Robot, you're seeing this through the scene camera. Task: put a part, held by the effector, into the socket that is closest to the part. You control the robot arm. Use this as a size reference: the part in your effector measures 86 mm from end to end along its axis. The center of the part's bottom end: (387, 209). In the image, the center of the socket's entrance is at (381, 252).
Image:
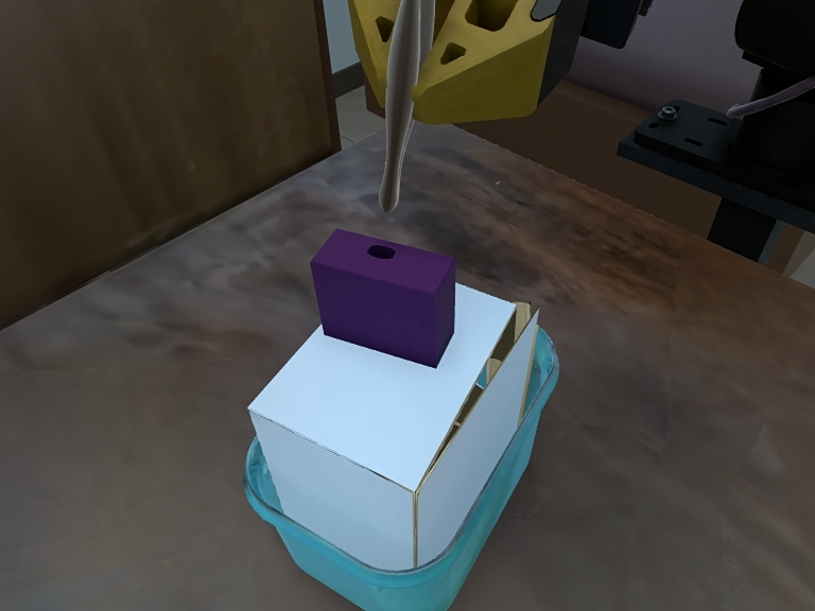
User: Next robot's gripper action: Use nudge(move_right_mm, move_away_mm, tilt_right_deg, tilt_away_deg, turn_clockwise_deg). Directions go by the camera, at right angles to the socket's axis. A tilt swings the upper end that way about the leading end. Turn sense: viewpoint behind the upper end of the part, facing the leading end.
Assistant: nudge(-3.0, -0.4, -10, 5, 0)
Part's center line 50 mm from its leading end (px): (408, 65)
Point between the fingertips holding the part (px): (399, 102)
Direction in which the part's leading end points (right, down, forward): [-0.14, 0.65, 0.75]
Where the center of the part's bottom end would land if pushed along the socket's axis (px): (390, 250)
